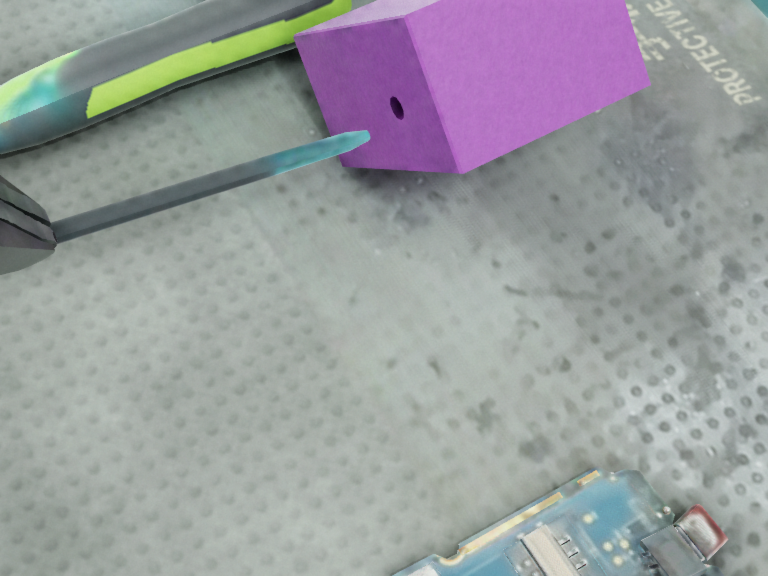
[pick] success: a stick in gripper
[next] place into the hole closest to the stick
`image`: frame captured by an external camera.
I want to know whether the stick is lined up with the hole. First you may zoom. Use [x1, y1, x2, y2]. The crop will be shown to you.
[210, 10, 470, 270]
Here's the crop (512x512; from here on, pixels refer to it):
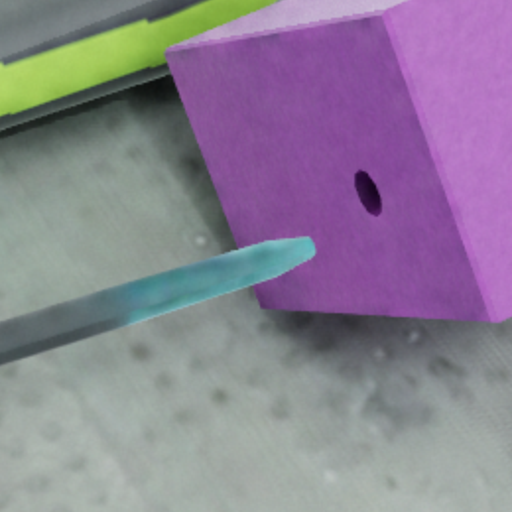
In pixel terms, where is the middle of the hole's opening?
(368, 193)
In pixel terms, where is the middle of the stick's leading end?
(310, 246)
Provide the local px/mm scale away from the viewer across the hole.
4.1
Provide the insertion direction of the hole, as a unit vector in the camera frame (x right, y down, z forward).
[0.84, -0.42, 0.34]
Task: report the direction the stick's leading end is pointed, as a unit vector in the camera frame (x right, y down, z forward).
[0.87, -0.32, 0.38]
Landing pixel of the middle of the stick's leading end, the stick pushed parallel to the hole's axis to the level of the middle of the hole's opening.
(399, 207)
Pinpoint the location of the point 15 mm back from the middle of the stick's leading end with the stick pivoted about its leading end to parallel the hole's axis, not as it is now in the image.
(173, 308)
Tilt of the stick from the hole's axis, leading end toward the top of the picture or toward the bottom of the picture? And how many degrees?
Down, 6°
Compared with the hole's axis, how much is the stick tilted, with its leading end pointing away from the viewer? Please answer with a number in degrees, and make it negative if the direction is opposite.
2
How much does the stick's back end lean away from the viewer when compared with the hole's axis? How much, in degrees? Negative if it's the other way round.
-2
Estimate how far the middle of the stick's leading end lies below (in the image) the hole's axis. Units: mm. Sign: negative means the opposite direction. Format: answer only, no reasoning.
2.4
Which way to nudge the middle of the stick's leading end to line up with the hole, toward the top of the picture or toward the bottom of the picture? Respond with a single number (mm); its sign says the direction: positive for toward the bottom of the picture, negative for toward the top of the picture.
-2.4
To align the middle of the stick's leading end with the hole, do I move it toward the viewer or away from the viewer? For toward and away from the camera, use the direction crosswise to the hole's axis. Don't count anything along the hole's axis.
Away
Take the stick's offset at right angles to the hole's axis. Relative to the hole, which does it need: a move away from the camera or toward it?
away
